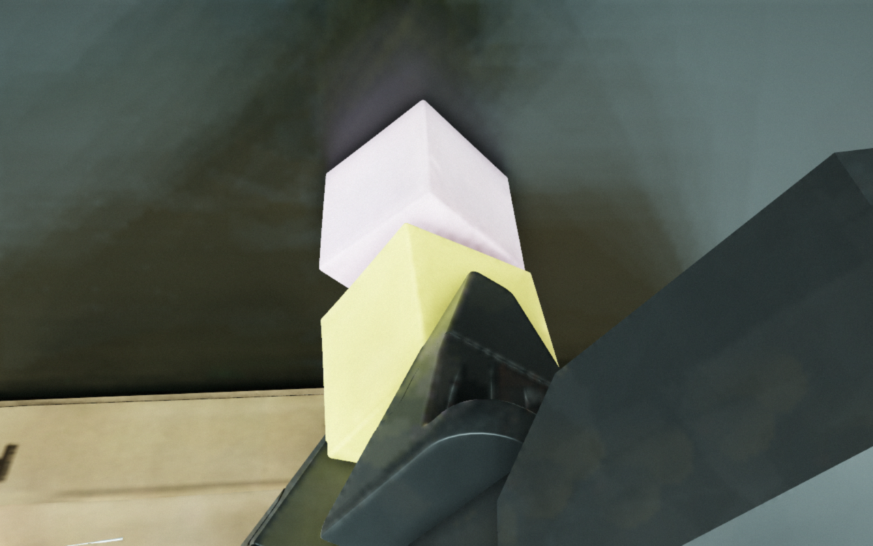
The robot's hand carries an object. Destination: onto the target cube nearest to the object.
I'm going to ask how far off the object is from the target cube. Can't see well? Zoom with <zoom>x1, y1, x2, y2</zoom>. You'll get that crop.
<zoom>240, 110, 640, 510</zoom>
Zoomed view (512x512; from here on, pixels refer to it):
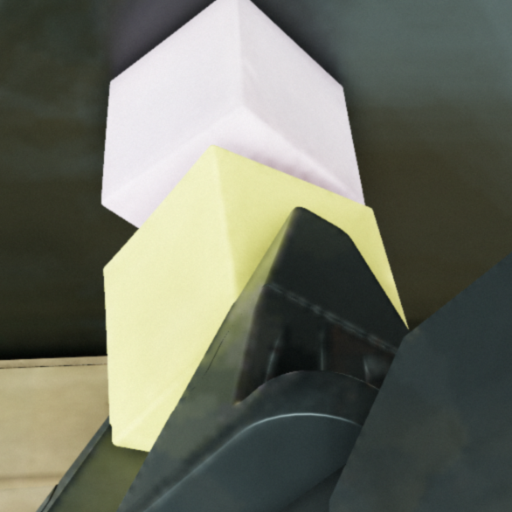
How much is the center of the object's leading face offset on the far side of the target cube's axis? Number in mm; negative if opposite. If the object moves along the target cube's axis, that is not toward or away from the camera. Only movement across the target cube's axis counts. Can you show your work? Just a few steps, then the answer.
Leading end at [236, 236], target cube at [234, 207]
Gap along the axis ≈ 8.8 mm
Pushed straight on, it lands at [234, 199]
Its miss has a component of 7.4 px nearer to the camera
Scale that way ≈ 3.7 px/mm
Offset = 7.4 / 3.7 = 2.0 mm
Answer: -2.0
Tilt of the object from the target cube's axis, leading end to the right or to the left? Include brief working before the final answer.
Leading end at [236, 236]
10 mm back along its center line: [244, 281]
If it were straight, that would be at [239, 281]
The difference has a component of 5.2 px to the right
At about 5.94 px/mm, that's 5.2 / 5.94 = 0.9 mm
Its back end leans asin(0.9 / 10) = 5° that way, so its leading end points to the left
Answer: Left
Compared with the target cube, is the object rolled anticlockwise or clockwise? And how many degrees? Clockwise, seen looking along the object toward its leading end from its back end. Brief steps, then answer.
Across its leading end, its midline runs from [152, 206] to [312, 263]
Matched to the target cube, that would run from [167, 192] to [297, 275]
So it's rolled about 13° anticlockwise
Answer: 13° anticlockwise
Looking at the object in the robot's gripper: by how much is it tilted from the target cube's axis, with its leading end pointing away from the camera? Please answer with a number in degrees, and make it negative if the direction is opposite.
0
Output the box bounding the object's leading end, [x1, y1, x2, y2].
[100, 138, 374, 314]
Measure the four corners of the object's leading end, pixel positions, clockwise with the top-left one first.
[211, 138], [374, 206], [257, 314], [100, 266]
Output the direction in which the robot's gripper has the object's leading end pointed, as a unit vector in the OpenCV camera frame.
[-0.14, -0.74, 0.66]
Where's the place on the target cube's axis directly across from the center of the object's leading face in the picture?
[236, 244]
